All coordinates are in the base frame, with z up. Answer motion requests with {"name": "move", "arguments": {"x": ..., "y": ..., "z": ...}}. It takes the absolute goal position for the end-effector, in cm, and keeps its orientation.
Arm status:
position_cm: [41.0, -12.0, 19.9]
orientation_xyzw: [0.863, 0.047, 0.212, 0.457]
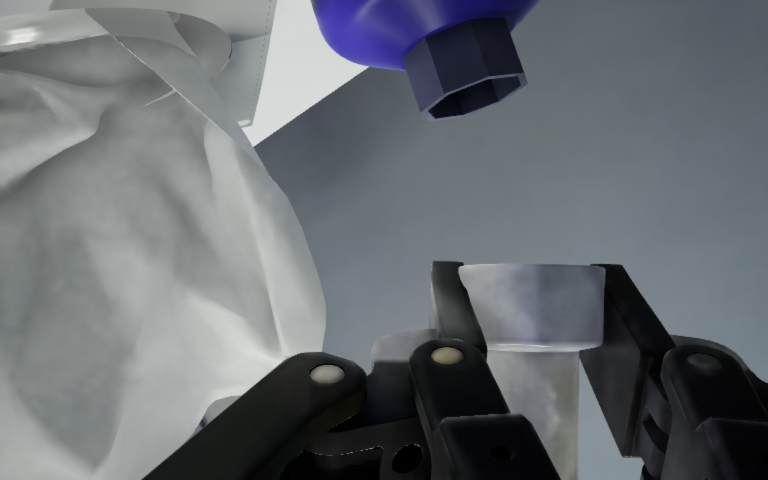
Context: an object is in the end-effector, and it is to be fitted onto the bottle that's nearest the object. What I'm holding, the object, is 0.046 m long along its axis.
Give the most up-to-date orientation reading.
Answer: [0.863, 0.047, 0.212, 0.457]
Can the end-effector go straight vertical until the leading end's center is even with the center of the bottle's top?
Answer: {"name": "move", "arguments": {"x": 41.0, "y": -12.0, "z": 16.3}}
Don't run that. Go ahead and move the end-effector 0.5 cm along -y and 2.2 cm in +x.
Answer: {"name": "move", "arguments": {"x": 43.2, "y": -12.5, "z": 19.9}}
